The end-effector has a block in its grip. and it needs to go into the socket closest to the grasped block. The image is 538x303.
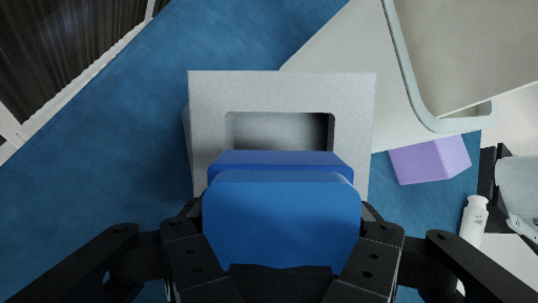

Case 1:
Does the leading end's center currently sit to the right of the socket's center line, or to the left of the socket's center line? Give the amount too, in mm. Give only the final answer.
2.6 mm right
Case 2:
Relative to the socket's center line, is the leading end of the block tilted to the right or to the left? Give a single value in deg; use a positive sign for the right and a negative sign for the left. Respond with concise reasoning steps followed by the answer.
Leading end at x=277, y=204
50 mm back along its center line: x=280, y=250
If it were straight, that would be at x=272, y=252
The difference has a component of 7.0 px to the right
At about 2.44 px/mm, that's 7.0 / 2.44 = 2.9 mm
Its back end leans asin(2.9 / 50) = 3° that way, so its leading end points to the left
Answer: -3
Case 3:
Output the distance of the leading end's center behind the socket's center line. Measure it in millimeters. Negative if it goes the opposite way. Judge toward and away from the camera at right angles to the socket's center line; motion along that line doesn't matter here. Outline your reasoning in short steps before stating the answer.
Leading end at x=277, y=204, socket at x=278, y=165
Gap along the axis ≈ 18.1 mm
Pushed straight in, it lands at x=278, y=193
Its miss has a component of 27.7 px away from the viewer
Scale that way ≈ 1.49 px/mm
Offset = 27.7 / 1.49 = 18.6 mm
Answer: 18.6
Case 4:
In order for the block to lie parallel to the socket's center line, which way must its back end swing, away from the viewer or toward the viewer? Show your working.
If it were straight, the block would be seen about 23° from end-on
It's seen about 22° from end-on
Its back end leans 23 - 22 = 1° toward the viewer, so its leading end points away from the viewer
Answer: Away
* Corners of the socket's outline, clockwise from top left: x=224, y=111, x=335, y=112, x=329, y=217, x=226, y=213
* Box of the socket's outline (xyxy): [224, 111, 335, 217]
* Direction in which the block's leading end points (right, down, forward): [0.01, -0.19, 0.98]
